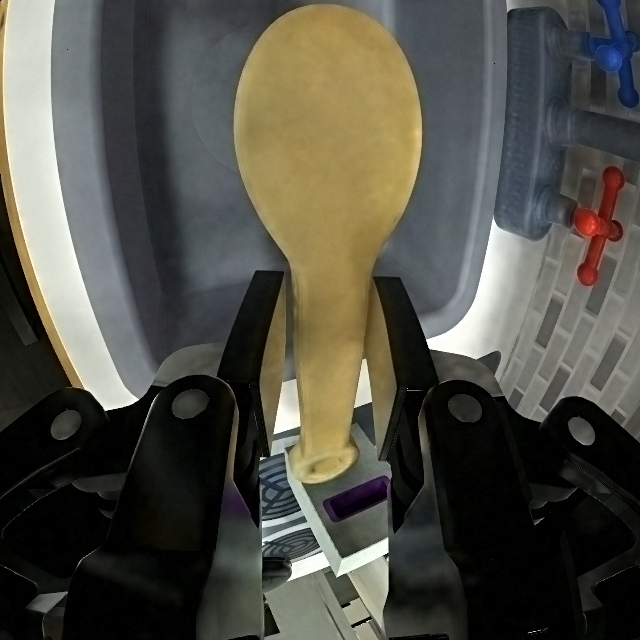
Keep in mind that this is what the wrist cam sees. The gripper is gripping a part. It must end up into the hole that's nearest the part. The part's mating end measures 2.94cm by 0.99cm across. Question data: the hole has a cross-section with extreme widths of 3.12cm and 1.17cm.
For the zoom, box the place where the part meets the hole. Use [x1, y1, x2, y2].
[150, 240, 520, 610]
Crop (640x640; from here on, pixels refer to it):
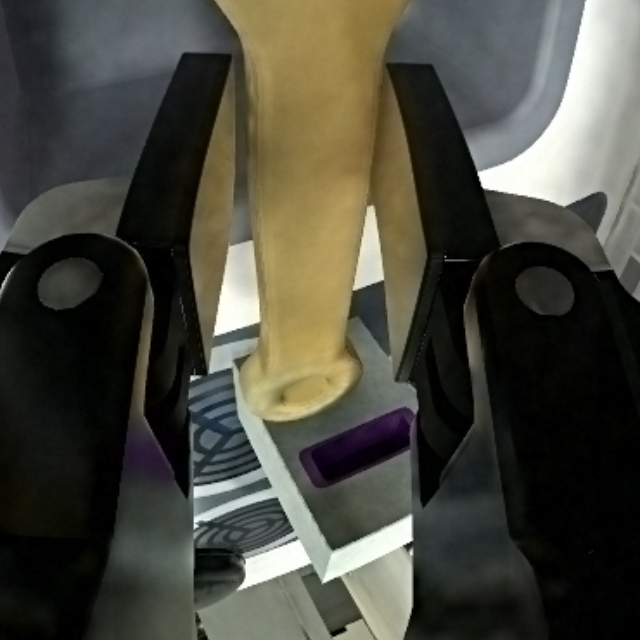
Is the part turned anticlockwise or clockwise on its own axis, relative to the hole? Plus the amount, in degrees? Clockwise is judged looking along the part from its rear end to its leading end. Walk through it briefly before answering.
Across its leading end, its midline runs from [276, 410] to [322, 398]
Matched to the hole, that would run from [277, 413] to [321, 396]
So it's rolled about 7° clockwise
Answer: 7° clockwise
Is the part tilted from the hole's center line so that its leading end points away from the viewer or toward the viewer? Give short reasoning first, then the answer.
Leading end at [299, 404]
50 mm back along its center line: [304, 282]
If it were straight, that would be at [306, 274]
The difference has a component of 7.7 px toward the viewer
At about 3.69 px/mm, that's 7.7 / 3.69 = 2.1 mm
Its rear end leans asin(2.1 / 50) = 2° that way, so its leading end points away from the viewer
Answer: Away
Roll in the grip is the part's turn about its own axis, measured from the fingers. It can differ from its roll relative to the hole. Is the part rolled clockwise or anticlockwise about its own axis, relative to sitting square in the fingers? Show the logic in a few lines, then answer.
Across its leading end, its midline runs from [276, 410] to [322, 398]
Square in the fingers, that would run from [275, 404] to [324, 404]
So it's rolled about 18° anticlockwise
Answer: Anticlockwise
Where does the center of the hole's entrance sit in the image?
[364, 446]
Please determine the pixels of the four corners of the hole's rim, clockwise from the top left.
[307, 450], [399, 411], [419, 439], [325, 483]
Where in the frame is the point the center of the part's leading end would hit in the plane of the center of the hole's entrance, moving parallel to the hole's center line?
[298, 442]
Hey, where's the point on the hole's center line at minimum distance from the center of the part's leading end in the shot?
[374, 409]
